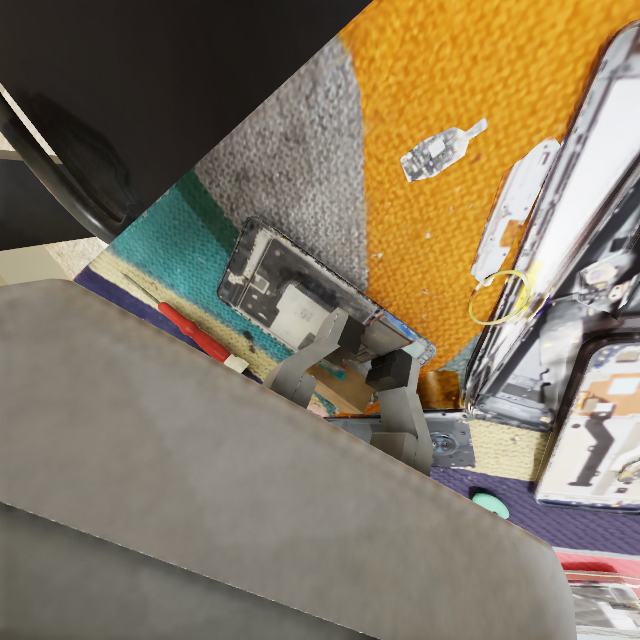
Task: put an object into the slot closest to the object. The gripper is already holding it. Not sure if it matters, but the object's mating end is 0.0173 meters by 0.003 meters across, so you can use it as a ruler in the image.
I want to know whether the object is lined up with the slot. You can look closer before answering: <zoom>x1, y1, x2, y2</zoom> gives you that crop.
<zoom>290, 290, 400, 400</zoom>
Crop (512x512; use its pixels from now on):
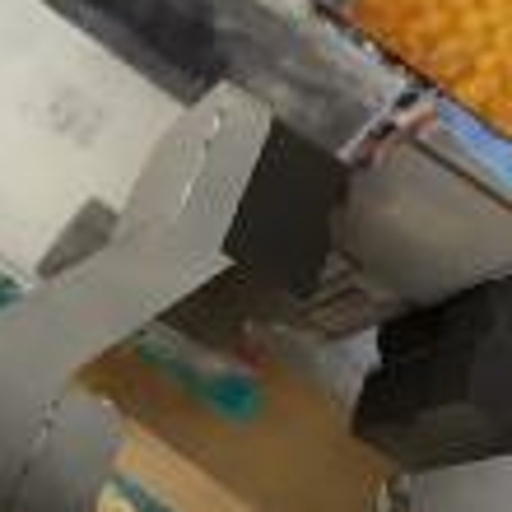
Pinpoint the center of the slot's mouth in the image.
(188, 361)
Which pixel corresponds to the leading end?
(168, 346)
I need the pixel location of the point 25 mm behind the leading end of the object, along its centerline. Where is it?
(268, 298)
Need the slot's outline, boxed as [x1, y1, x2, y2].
[125, 307, 250, 415]
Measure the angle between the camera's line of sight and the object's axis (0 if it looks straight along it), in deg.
31
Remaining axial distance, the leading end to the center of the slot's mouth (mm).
4.5 mm
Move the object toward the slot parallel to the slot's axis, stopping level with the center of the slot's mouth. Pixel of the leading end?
(157, 351)
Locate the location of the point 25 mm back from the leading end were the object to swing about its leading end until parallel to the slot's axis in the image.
(241, 311)
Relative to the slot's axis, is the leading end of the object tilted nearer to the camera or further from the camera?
nearer
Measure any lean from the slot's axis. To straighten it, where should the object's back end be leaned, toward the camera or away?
It should be leaned toward the camera.
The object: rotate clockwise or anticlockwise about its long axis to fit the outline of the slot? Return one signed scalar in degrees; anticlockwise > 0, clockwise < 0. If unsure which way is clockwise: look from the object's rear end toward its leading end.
-7
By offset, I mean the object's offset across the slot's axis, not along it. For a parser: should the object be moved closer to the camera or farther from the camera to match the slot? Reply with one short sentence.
It should be moved farther from the camera.
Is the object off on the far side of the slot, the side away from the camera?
No
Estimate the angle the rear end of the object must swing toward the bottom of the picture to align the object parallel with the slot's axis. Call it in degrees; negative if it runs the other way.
0
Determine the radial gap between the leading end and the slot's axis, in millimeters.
4.7
